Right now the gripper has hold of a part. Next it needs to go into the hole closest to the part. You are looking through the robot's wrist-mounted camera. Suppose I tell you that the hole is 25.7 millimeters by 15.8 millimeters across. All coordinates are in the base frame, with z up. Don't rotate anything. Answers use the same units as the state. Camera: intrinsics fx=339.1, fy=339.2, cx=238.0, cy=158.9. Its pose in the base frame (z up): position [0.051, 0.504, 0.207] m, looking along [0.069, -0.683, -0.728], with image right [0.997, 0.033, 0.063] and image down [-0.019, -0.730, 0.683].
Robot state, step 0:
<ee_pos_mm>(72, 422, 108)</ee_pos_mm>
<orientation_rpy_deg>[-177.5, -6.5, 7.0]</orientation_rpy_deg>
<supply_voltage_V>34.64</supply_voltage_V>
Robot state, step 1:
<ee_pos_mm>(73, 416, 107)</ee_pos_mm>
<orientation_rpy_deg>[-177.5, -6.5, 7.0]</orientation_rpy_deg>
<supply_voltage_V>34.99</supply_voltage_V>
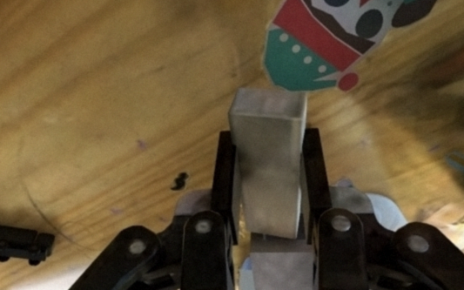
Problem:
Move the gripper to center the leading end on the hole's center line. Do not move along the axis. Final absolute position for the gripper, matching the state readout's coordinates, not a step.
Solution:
(81, 417, 107)
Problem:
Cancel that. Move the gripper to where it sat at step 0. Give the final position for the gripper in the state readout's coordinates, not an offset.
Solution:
(72, 422, 108)
